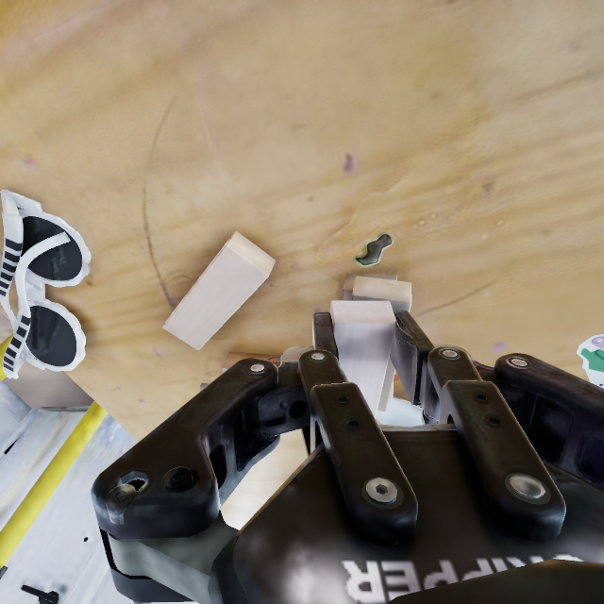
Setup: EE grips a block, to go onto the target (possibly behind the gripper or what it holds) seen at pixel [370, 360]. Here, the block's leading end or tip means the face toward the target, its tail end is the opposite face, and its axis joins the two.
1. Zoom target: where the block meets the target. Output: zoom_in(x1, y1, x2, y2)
zoom_in(250, 230, 480, 460)
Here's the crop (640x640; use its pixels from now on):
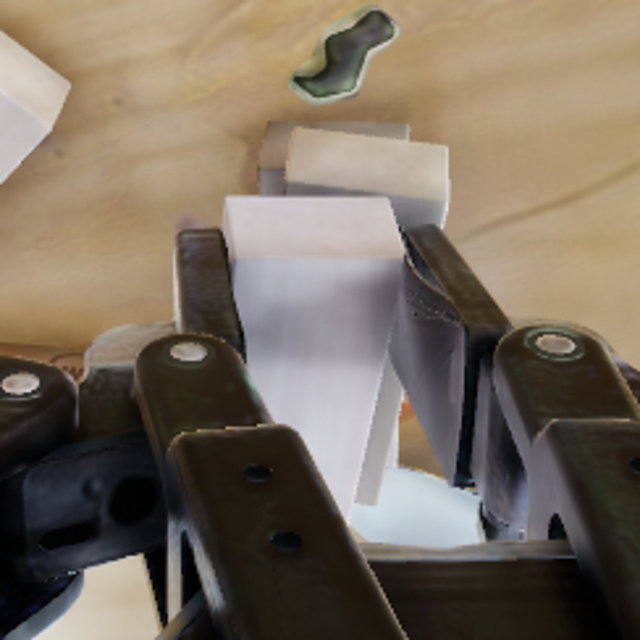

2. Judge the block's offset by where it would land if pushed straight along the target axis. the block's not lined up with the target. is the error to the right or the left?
to the left

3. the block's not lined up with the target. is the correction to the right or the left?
to the right

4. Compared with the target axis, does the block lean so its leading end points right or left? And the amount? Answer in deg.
left, 13°

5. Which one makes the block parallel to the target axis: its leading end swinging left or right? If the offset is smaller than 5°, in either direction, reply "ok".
right

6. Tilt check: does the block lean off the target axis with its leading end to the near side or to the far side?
far side

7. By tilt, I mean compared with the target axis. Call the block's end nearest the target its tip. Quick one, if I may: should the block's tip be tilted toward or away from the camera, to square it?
Toward

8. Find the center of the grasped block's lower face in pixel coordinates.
[280, 373]

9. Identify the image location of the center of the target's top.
[336, 363]

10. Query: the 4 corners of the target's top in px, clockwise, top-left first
[281, 178], [452, 200], [379, 510], [247, 487]

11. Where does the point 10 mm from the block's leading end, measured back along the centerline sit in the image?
[288, 419]

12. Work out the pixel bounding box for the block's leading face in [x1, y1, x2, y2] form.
[195, 194, 388, 514]

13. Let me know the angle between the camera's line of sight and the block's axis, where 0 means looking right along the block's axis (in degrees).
47°

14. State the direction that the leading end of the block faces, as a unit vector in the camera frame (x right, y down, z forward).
[-0.03, -0.61, 0.79]

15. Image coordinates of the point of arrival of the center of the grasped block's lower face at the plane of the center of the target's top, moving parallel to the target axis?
[283, 354]

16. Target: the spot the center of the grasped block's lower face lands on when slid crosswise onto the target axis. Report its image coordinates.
[334, 383]
